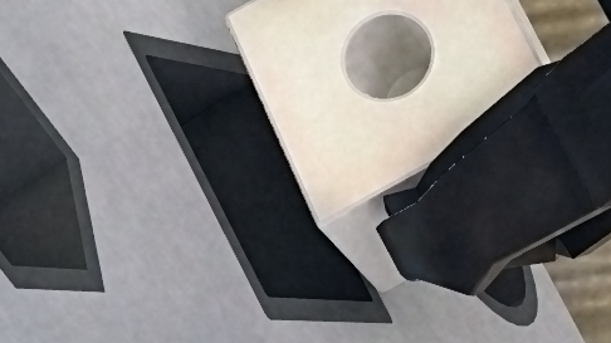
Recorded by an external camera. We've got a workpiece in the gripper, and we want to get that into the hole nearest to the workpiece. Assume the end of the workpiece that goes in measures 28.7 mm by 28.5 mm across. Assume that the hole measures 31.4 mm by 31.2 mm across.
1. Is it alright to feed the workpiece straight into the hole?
Not yet. Swing the workpiece's back end 4° up in the image and 12° closer to the camera, pivoting on its leading end. Roll it 8° counterclockwise, as seen from its back end. Then slide it straight in.
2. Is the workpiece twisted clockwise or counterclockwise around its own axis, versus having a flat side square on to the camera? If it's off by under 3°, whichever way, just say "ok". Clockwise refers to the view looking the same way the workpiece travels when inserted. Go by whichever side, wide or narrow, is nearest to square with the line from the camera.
clockwise
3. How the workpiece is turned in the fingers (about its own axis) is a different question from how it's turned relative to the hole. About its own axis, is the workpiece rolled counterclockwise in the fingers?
no
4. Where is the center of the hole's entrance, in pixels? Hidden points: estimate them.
(262, 181)
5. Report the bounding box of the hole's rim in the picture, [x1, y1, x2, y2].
[143, 54, 374, 301]
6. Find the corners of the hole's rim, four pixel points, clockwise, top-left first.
(143, 54), (257, 76), (374, 301), (266, 297)
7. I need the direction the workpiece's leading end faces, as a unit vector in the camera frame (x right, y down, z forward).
[-0.88, 0.47, 0.02]
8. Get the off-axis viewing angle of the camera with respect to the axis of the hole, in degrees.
71°
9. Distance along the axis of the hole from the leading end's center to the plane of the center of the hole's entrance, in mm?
5 mm
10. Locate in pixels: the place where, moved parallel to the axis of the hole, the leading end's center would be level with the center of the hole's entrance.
(262, 183)
